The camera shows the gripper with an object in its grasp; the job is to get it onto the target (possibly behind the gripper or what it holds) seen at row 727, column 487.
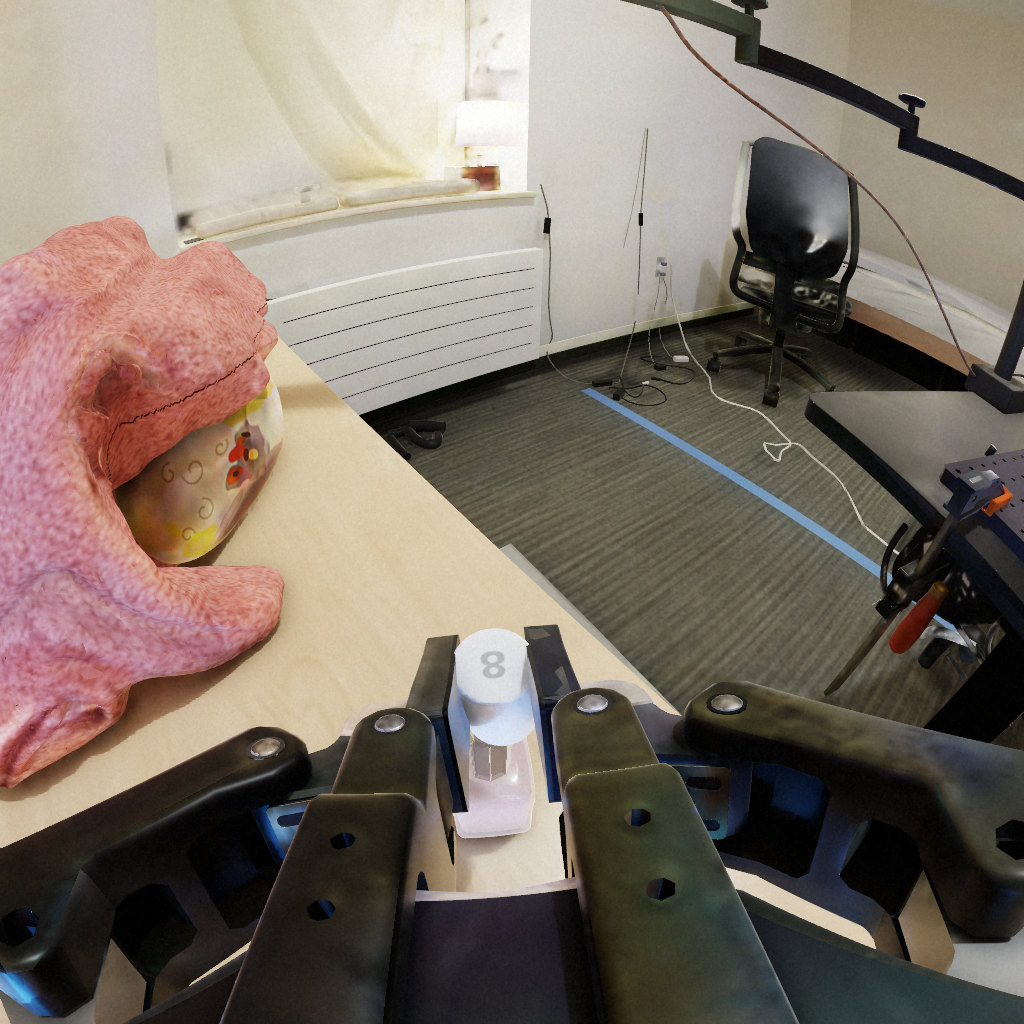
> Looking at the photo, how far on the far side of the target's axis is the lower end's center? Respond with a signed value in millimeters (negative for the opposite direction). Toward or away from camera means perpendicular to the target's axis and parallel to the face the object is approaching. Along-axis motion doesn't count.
-4.1
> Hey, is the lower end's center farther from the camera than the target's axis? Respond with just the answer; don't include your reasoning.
No
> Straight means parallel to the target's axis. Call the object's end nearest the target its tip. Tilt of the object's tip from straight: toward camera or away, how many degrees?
Away, 9°
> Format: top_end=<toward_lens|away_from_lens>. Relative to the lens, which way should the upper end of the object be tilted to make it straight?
top_end=away_from_lens
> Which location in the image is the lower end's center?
[501, 711]
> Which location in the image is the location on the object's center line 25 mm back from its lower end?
[494, 669]
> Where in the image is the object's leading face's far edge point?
[500, 678]
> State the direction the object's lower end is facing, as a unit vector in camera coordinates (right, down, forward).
[0.05, 0.66, 0.75]
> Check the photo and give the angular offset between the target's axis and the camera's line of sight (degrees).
27°
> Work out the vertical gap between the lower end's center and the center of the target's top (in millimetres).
16.3 mm
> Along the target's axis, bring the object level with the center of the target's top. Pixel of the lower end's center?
[501, 740]
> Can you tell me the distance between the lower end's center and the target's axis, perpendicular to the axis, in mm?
5.6 mm
